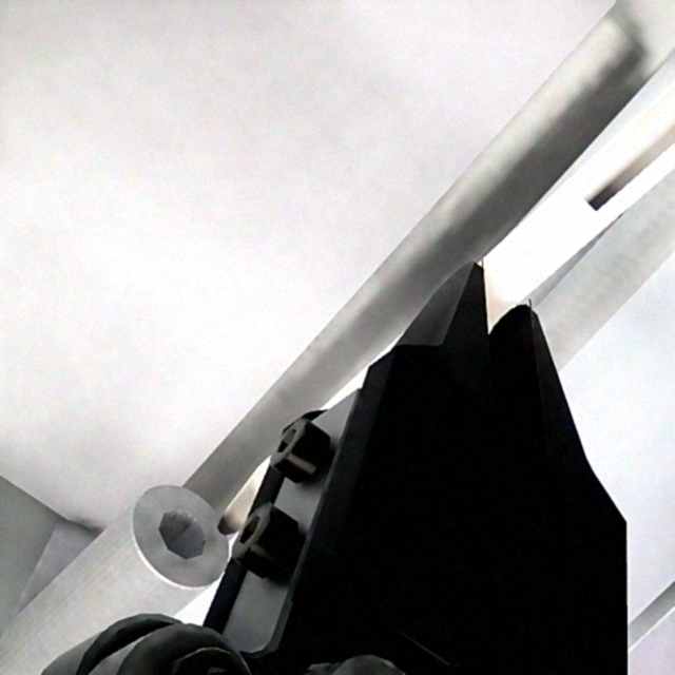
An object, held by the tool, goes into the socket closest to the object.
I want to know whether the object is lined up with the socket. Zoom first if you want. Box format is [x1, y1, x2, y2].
[100, 410, 310, 620]
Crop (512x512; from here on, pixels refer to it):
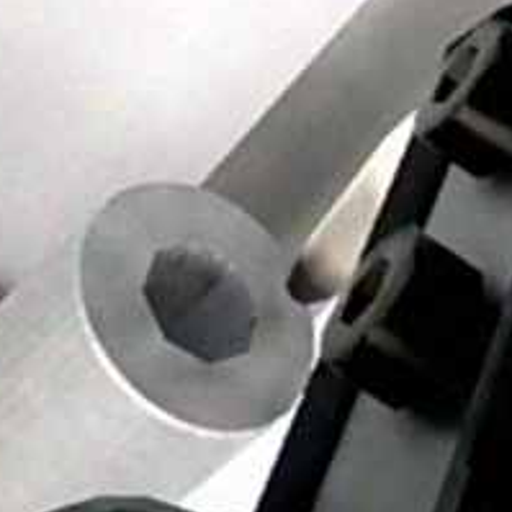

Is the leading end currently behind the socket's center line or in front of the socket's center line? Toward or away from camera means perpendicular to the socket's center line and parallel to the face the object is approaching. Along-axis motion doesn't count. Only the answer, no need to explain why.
Behind

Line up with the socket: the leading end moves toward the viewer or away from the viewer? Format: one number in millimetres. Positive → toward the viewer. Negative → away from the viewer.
6.9

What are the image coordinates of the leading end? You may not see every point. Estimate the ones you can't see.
(301, 289)

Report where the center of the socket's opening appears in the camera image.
(201, 301)

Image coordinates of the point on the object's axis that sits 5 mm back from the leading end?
(340, 253)

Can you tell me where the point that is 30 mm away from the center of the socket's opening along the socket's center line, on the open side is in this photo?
(467, 64)

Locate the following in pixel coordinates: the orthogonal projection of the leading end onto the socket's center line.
(213, 291)

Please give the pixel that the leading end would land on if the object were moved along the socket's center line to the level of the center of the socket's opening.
(289, 298)

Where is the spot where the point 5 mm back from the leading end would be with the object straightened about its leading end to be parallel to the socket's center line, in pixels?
(341, 254)
